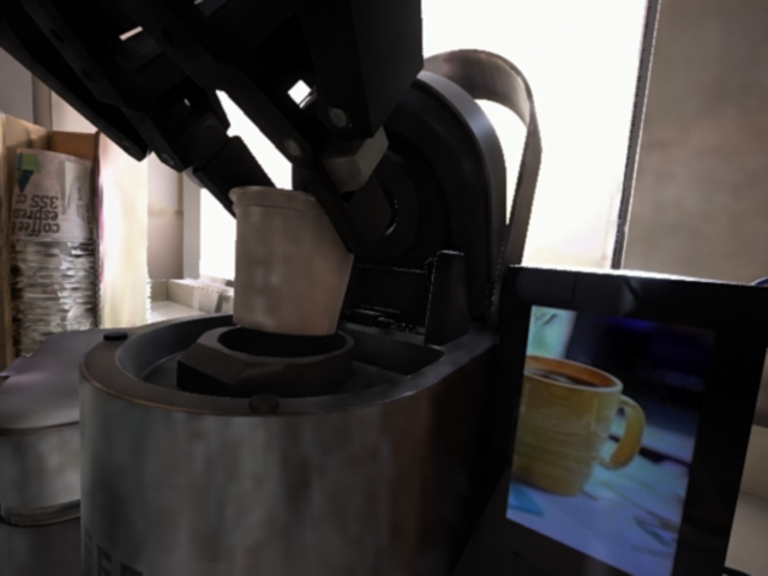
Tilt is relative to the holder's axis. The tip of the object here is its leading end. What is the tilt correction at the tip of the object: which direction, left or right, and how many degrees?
Right, 5.6°
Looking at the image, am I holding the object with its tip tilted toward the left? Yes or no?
Yes
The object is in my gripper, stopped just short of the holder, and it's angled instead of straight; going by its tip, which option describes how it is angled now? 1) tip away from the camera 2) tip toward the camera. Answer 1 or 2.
2
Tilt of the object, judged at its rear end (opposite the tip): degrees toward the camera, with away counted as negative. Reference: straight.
-6.2°
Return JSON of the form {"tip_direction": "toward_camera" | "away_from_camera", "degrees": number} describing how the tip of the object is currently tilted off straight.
{"tip_direction": "toward_camera", "degrees": 6.2}
